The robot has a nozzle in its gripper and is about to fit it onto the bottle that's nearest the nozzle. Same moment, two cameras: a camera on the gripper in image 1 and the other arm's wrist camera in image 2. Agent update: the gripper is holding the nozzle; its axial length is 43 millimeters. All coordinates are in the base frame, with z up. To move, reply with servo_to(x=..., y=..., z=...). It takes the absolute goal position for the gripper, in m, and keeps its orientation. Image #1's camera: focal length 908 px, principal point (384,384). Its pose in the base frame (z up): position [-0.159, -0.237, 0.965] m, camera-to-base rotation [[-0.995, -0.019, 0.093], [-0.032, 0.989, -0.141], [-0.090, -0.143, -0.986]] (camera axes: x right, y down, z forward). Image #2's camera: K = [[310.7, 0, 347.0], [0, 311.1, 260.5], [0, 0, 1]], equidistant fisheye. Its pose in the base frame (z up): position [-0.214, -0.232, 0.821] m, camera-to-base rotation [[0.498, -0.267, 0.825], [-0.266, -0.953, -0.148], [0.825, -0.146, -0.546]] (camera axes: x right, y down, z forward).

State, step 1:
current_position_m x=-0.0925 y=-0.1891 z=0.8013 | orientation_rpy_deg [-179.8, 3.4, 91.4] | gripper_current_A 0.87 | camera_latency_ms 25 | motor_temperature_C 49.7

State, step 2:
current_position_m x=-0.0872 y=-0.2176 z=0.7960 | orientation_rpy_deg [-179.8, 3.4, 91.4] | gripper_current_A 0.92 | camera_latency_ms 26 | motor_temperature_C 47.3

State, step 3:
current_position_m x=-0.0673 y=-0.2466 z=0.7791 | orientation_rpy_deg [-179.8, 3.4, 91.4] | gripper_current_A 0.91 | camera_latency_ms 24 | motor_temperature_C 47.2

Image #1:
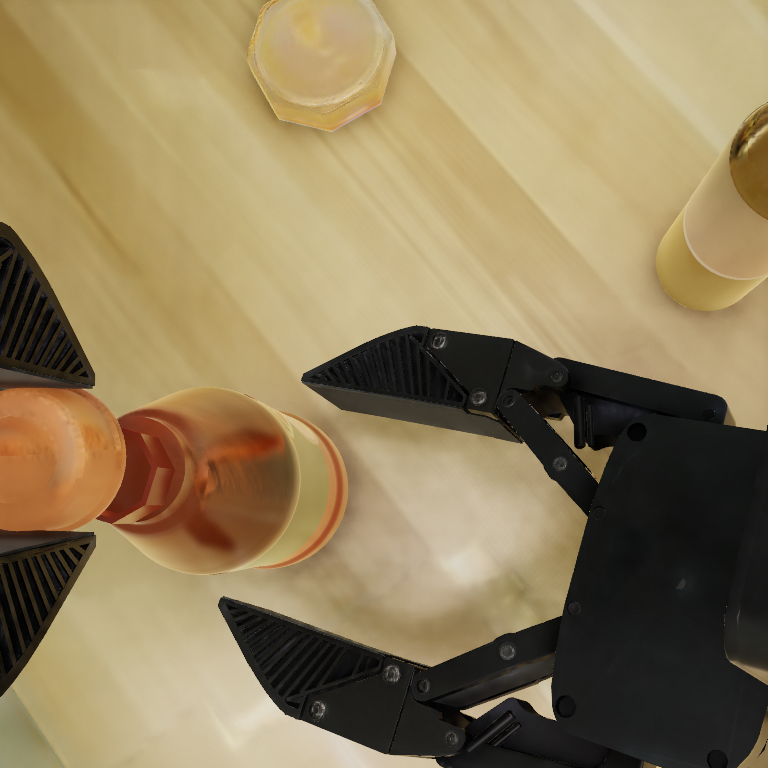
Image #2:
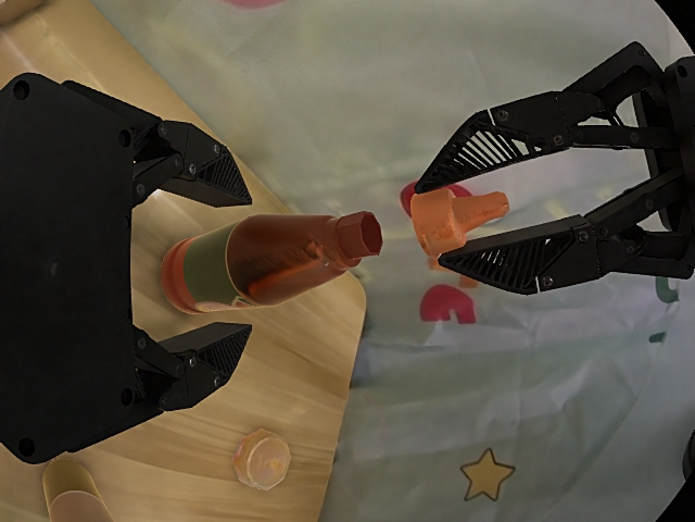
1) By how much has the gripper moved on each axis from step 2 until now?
x=0.0199 y=-0.0290 z=-0.0169

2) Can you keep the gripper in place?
servo_to(x=-0.0673, y=-0.2466, z=0.7791)

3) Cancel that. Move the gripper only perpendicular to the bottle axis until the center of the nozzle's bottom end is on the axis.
servo_to(x=-0.0675, y=-0.2447, z=0.7791)
